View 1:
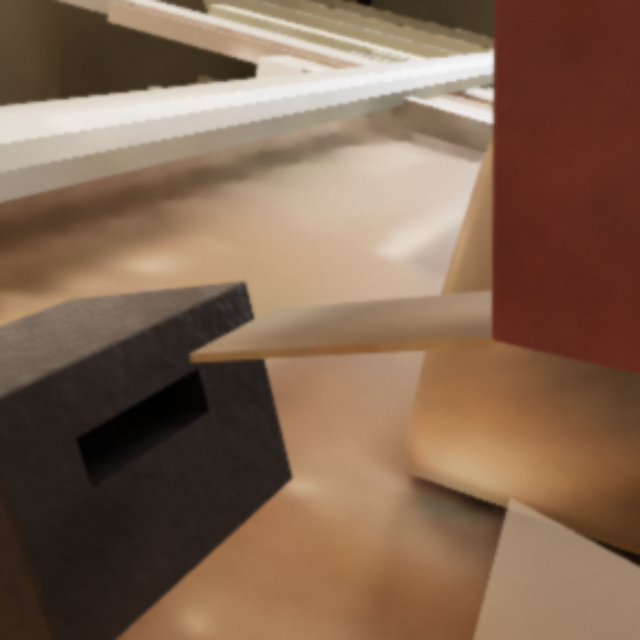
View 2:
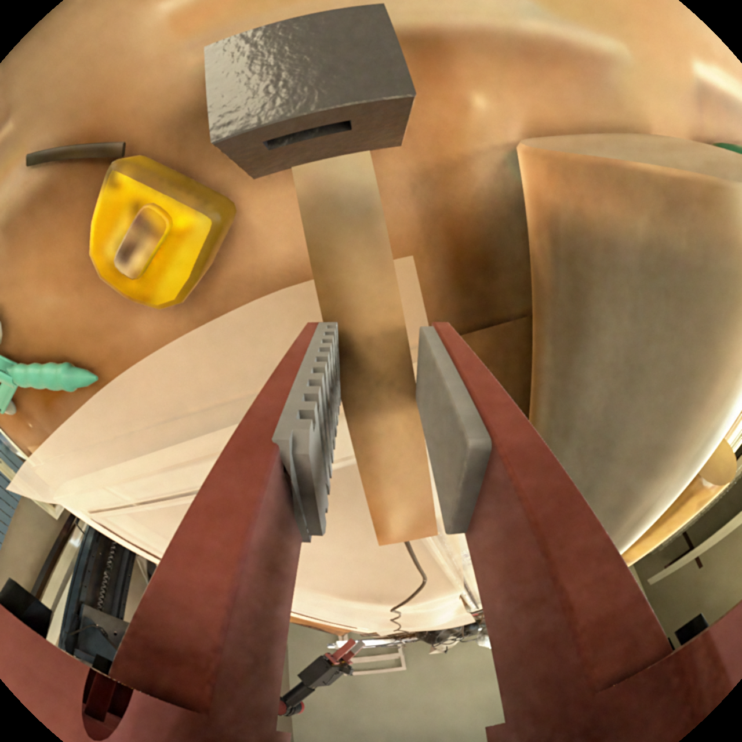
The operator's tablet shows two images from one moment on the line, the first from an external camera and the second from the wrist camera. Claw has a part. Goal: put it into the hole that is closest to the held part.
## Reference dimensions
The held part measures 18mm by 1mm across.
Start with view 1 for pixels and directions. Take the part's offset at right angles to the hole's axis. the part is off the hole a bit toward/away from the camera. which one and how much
away, 1.3 mm

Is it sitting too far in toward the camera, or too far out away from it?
Too far out away from it

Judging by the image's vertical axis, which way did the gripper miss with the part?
Up

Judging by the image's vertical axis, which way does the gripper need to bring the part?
Down

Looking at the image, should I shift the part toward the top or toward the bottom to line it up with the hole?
Shift it toward the bottom of the image.
